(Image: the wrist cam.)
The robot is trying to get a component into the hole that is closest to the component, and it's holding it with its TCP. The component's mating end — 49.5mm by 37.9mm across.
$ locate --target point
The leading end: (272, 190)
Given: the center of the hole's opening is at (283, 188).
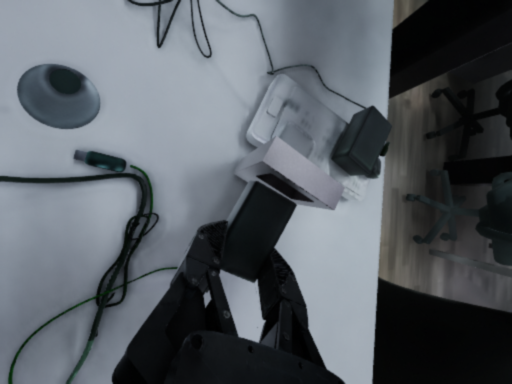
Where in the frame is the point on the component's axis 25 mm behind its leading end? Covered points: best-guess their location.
(260, 211)
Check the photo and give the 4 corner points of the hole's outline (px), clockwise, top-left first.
(255, 175), (271, 172), (315, 202), (292, 199)
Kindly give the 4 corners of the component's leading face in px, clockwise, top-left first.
(249, 179), (256, 179), (297, 203), (284, 199)
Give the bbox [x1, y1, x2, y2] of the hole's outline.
[255, 172, 315, 202]
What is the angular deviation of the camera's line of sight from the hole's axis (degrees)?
76°
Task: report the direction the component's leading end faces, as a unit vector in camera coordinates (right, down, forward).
[0.49, -0.87, 0.04]
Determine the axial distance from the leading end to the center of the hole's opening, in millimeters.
7.1 mm
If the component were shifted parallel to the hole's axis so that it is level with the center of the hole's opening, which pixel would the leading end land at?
(275, 185)
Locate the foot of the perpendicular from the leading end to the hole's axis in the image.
(280, 194)
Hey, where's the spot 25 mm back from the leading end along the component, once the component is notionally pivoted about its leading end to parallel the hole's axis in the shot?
(261, 211)
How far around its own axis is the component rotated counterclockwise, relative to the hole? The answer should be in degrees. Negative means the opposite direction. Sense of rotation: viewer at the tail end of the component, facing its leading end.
6
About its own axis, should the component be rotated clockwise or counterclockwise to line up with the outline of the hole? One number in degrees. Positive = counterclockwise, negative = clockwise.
-6
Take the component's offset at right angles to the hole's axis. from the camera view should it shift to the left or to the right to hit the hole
to the right
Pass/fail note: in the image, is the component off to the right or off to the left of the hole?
Off to the left
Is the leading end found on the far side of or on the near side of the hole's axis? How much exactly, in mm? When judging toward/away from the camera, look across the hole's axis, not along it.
Can't tell exactly from this view: somewhere between 2.0 mm to the near side and 16.0 mm to the far side. I'd look again from closer, or from another side.
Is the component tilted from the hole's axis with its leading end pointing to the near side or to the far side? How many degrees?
Near side, 6°
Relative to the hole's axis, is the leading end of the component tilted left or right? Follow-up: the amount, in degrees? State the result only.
Right, 1°
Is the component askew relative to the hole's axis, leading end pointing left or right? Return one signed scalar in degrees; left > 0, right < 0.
-1
